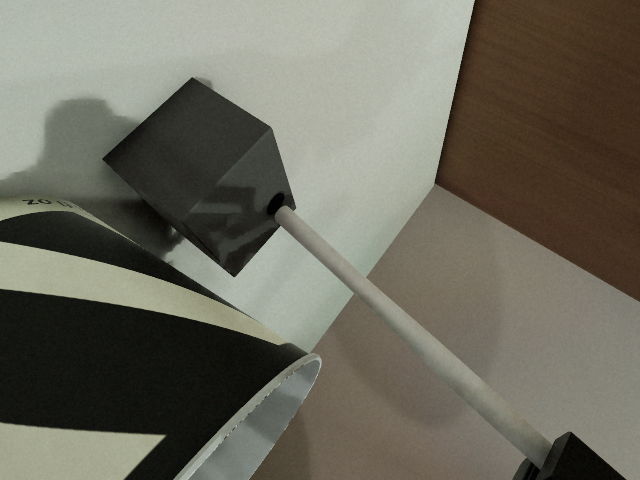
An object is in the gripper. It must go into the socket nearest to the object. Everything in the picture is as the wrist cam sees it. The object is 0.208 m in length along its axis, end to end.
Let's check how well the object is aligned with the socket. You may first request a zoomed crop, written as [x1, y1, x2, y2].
[240, 160, 340, 260]
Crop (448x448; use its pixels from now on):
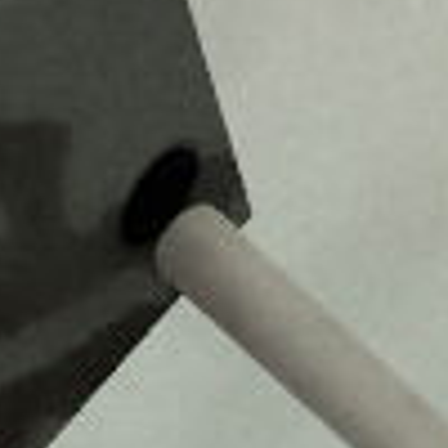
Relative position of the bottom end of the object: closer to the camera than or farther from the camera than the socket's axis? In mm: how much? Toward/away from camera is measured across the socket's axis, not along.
closer, 0.6 mm
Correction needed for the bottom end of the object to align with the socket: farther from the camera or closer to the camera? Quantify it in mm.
farther, 0.6 mm
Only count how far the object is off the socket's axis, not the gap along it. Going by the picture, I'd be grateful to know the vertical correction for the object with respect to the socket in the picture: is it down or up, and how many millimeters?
Up, 1.7 mm
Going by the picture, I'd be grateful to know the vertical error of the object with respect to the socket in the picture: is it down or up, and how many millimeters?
Down, 1.7 mm
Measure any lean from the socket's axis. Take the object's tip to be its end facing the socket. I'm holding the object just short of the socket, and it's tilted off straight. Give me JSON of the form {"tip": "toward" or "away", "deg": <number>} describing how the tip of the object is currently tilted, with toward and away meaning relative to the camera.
{"tip": "away", "deg": 7}
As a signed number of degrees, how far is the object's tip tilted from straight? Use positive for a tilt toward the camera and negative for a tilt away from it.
-7°
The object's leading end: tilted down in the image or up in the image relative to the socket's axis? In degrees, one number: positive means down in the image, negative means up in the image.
-6
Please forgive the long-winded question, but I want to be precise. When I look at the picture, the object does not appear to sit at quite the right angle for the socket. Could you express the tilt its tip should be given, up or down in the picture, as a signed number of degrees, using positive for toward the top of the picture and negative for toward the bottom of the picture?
-6°
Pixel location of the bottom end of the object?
(186, 239)
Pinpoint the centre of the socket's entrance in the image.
(158, 197)
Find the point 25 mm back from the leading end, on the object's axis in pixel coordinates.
(375, 414)
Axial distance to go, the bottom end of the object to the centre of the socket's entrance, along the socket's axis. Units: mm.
5.0 mm
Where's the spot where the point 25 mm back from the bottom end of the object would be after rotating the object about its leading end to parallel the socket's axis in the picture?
(406, 396)
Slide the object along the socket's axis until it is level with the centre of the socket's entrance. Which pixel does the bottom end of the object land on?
(145, 210)
